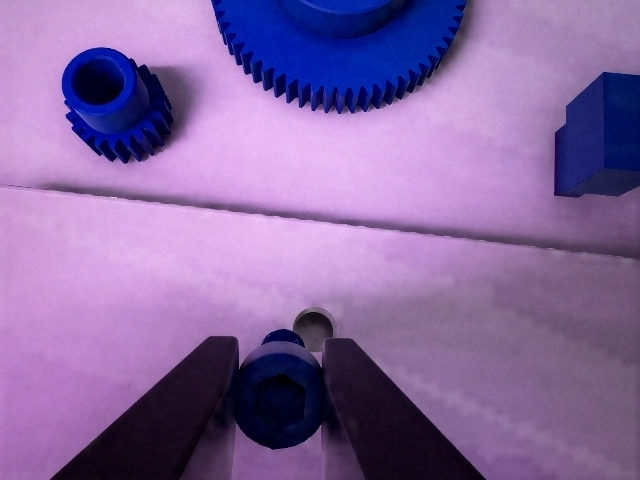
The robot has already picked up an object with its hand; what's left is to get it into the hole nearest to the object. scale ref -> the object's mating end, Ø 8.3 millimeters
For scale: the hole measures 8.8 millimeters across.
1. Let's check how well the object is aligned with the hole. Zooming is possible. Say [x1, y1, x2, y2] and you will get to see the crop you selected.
[160, 250, 350, 440]
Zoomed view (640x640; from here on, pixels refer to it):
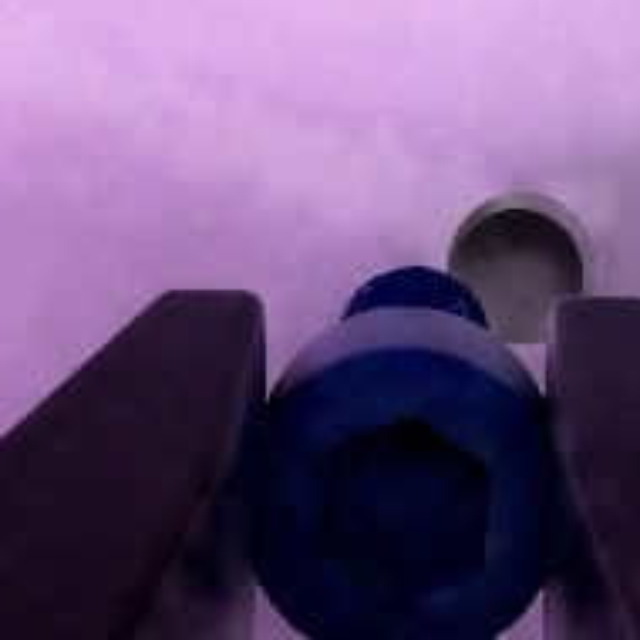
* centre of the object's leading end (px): [413, 340]
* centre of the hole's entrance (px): [523, 267]
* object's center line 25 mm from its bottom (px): [399, 480]
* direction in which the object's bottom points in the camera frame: [-0.04, -0.03, 1.00]
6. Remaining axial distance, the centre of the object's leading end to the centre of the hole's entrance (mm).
Can't tell exactly when looking along the axis: probably 8 to 20 mm. A side view would settle it.
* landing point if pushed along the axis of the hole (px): [419, 340]
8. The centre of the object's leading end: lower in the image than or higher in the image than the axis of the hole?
lower
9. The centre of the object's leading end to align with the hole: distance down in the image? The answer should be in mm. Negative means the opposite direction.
-4.4
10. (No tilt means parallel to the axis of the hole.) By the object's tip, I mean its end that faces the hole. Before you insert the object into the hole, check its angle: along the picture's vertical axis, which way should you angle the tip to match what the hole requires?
Down
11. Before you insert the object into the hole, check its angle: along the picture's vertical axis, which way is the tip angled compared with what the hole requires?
Up
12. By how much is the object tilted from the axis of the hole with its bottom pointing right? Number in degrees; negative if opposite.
0
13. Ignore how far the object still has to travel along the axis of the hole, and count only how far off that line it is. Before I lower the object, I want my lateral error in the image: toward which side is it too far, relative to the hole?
The left.
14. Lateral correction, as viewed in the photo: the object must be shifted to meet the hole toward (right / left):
Right
